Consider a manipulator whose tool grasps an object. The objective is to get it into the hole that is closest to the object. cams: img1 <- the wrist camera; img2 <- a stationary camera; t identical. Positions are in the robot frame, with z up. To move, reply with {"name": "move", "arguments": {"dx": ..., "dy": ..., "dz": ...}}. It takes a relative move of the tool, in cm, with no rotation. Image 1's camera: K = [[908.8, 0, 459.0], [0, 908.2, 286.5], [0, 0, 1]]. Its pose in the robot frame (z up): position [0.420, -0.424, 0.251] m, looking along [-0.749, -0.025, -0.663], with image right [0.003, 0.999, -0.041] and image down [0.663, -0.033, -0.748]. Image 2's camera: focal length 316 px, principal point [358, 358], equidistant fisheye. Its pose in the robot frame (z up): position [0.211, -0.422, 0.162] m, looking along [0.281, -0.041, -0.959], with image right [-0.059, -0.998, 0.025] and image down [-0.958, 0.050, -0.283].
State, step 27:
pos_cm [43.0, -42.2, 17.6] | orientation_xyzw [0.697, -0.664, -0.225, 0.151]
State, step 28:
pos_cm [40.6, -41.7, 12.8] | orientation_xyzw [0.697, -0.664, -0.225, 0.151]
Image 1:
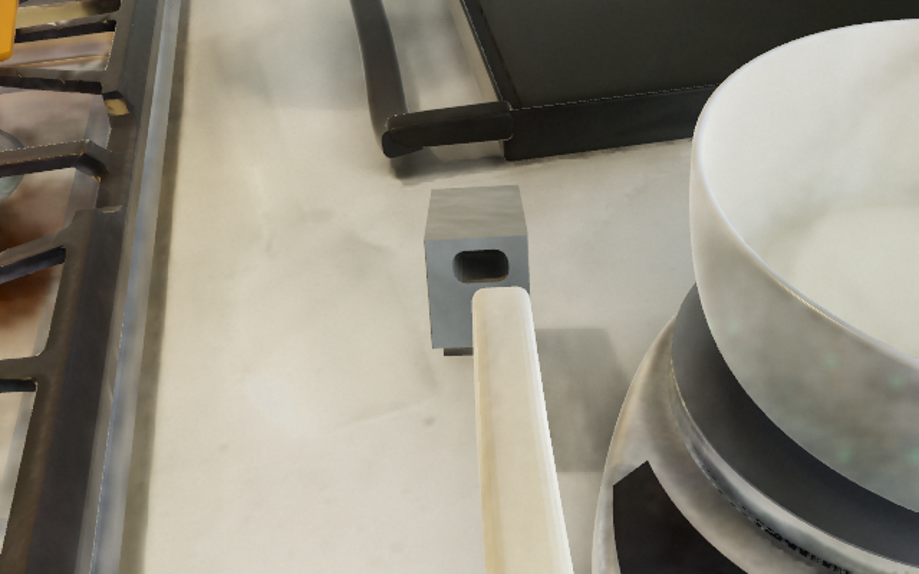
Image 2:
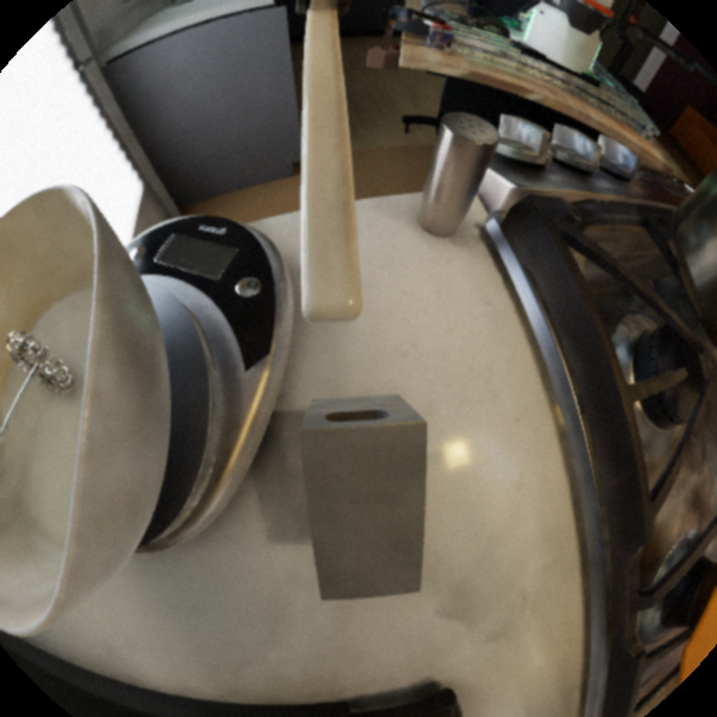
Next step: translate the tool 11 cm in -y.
{"name": "move", "arguments": {"dx": 0.0, "dy": -11.0, "dz": 0.0}}

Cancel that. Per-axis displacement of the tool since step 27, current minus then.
[-2.4, 0.5, -4.8]

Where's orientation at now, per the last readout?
[0.697, -0.664, -0.225, 0.151]
